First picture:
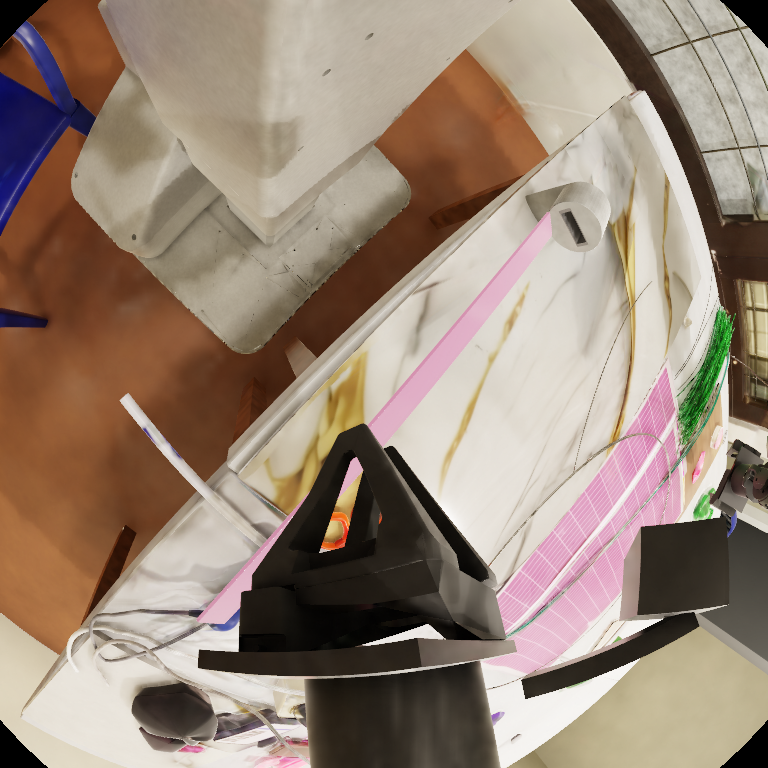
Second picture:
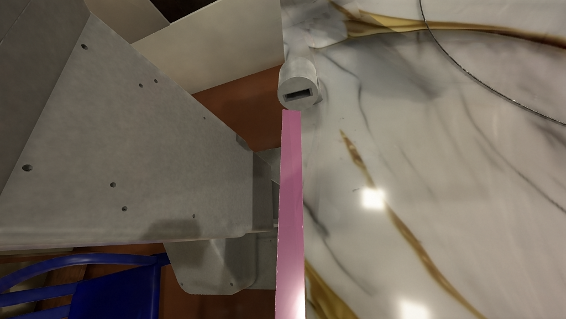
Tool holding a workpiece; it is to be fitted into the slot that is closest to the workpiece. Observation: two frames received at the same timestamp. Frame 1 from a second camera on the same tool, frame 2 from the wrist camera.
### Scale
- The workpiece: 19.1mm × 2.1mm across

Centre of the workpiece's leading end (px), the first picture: [550, 223]
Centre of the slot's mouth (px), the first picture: [573, 227]
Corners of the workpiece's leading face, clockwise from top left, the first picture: [547, 211], [550, 211], [552, 235], [549, 234]
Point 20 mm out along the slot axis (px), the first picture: [566, 242]
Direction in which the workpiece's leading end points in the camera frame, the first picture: [0.64, -0.73, 0.23]
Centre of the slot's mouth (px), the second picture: [297, 95]
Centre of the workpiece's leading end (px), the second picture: [291, 110]
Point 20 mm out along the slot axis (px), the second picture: [297, 108]
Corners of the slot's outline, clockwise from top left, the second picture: [284, 94], [309, 88], [310, 95], [286, 101]
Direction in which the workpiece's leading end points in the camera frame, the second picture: [0.03, -0.86, 0.50]
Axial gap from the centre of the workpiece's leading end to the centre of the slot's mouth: 5.2 mm
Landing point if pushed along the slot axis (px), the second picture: [291, 107]
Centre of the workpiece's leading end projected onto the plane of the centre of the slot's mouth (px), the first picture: [552, 220]
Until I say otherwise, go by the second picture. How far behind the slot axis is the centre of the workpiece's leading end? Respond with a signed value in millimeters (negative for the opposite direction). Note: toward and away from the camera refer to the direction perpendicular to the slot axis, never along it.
+15.0
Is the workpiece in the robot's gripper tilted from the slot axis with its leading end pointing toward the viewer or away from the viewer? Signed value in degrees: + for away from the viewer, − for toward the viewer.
-5
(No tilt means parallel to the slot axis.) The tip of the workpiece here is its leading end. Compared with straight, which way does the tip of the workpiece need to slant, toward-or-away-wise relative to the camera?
Away from the camera
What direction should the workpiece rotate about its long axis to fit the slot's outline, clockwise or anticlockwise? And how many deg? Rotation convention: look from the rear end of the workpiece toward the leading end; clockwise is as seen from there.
26 degrees anticlockwise
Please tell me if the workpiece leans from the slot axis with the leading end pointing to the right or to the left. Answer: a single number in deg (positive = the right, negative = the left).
0
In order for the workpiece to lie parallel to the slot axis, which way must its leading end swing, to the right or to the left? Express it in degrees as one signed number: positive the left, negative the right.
0
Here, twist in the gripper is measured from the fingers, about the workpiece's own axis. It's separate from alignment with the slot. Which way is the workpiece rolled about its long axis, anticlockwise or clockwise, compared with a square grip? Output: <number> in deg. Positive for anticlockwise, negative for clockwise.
-11
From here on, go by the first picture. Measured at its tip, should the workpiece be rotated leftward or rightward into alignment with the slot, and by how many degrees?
Leftward, 4°
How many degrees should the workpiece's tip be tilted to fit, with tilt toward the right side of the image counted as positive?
-4°
